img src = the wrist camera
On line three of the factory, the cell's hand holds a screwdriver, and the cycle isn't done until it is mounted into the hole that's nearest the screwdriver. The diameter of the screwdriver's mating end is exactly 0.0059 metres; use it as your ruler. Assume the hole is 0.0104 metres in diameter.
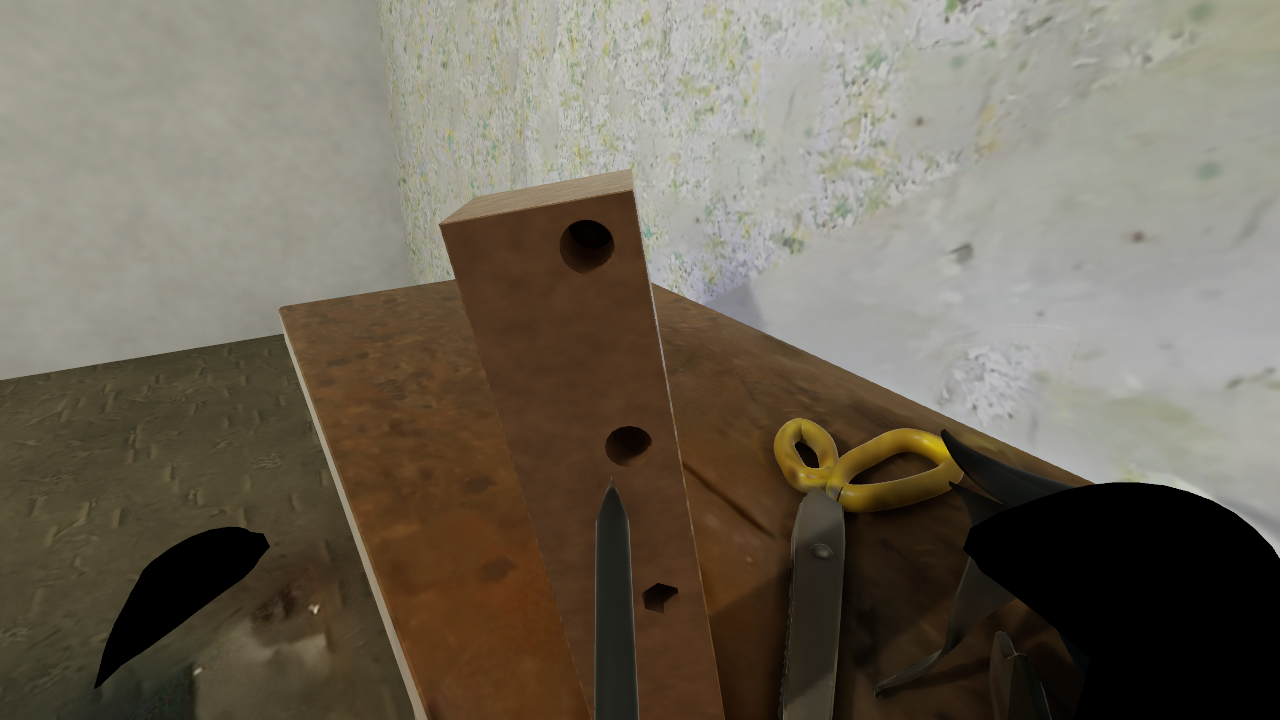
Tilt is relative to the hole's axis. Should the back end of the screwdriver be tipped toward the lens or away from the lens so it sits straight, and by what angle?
Toward the lens, 9°
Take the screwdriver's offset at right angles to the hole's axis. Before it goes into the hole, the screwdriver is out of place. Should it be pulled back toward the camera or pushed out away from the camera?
Pushed out
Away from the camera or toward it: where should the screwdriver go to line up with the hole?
Away from it
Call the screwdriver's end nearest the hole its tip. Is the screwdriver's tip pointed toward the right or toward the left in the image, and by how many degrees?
Toward the left, 2°
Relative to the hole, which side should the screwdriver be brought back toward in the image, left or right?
Right
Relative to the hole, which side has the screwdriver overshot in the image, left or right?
Left
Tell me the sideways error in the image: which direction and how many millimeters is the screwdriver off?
Left, 3.6 mm
